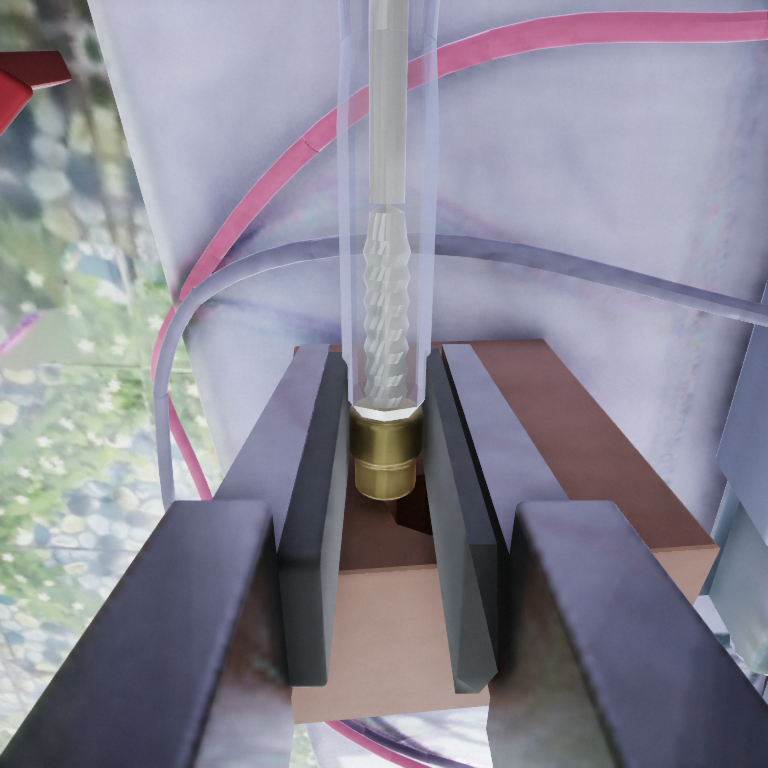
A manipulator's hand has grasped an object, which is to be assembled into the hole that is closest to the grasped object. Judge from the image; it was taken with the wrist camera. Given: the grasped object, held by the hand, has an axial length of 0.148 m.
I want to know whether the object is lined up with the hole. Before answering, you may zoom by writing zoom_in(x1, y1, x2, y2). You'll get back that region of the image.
zoom_in(150, 230, 590, 670)
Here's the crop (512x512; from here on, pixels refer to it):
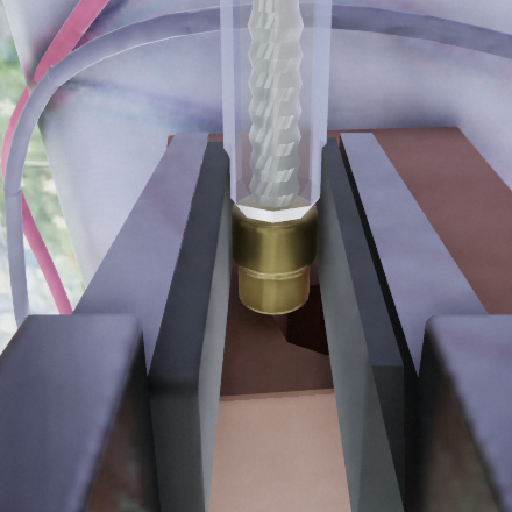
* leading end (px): (273, 300)
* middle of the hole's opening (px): (324, 316)
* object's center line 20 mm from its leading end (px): (274, 156)
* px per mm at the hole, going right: 7.6
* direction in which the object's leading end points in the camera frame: [0.00, 0.93, 0.36]
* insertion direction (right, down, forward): [-0.01, 0.86, 0.50]
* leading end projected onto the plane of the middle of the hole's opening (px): (273, 313)

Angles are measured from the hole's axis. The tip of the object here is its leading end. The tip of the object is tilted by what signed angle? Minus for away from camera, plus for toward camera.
+9°

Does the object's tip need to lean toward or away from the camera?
It needs to lean away from the camera.

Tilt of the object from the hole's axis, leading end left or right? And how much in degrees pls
1° right

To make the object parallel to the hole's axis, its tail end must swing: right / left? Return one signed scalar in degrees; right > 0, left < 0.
1

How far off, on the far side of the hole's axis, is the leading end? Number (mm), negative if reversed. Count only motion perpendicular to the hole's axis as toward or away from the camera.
0.1
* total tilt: 9°
